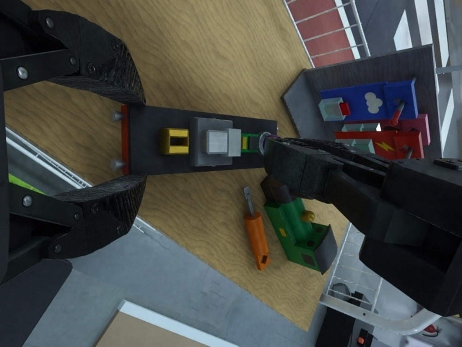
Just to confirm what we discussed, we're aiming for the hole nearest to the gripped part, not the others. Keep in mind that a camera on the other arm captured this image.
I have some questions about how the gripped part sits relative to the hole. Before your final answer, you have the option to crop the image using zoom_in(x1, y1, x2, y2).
zoom_in(220, 110, 320, 210)
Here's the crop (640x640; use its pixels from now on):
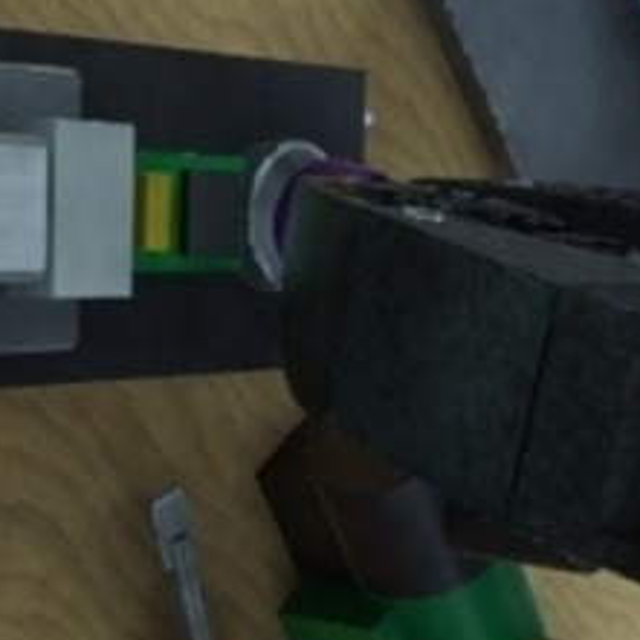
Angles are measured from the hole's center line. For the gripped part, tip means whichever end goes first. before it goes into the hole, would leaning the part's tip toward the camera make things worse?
no
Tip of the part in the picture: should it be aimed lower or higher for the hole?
lower
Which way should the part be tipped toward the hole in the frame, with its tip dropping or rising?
dropping
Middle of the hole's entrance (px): [298, 216]
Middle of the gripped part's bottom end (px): [319, 216]
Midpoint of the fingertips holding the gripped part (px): [346, 215]
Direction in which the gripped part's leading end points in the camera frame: [-0.48, -0.30, 0.82]
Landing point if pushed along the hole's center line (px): [299, 216]
